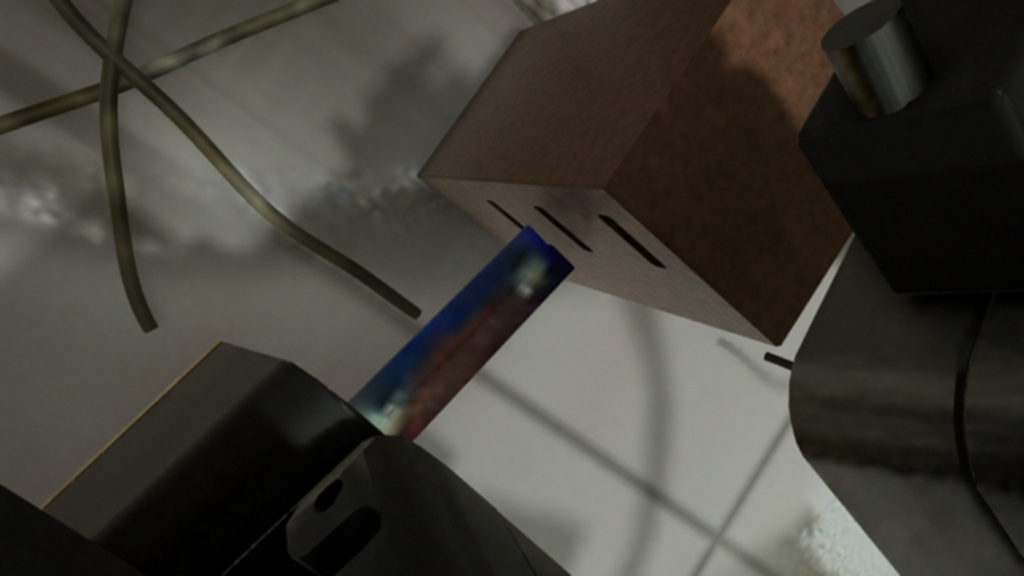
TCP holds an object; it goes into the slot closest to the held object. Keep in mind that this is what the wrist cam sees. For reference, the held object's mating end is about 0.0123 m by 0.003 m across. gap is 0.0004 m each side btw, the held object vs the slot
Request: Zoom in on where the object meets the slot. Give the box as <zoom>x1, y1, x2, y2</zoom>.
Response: <zoom>410, 90, 770, 450</zoom>
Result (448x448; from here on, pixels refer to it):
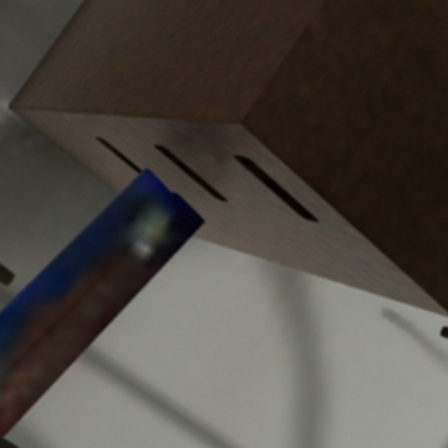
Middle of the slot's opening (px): x=191, y=173
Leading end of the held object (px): x=177, y=193
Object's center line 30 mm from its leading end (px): x=22, y=352
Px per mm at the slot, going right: 7.4
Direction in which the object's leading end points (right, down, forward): [0.69, -0.72, 0.08]
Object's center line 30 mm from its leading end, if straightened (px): x=51, y=377
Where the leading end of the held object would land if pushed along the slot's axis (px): x=189, y=176
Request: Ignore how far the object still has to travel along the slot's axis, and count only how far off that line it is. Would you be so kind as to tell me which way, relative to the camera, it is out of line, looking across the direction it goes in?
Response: Away from the camera
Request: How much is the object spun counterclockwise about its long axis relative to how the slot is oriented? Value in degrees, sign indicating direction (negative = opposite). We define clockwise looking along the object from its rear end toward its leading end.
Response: 7.9
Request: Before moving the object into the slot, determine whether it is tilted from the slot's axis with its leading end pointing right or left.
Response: Right
